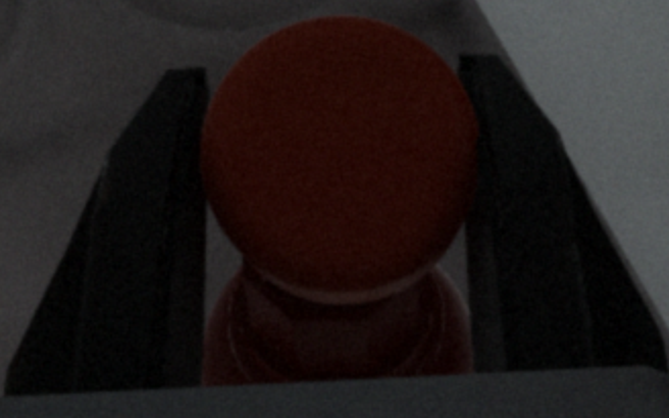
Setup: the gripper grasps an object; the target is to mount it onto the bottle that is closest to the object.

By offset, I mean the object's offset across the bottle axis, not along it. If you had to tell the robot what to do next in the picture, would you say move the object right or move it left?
I'd say move it left.
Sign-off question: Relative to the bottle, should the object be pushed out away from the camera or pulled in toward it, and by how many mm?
Out away from the camera, 3.0 mm
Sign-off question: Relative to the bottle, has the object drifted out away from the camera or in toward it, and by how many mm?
In toward the camera, 3.0 mm
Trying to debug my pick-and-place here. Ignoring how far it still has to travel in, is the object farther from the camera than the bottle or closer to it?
Closer
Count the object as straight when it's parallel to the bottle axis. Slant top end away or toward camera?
away
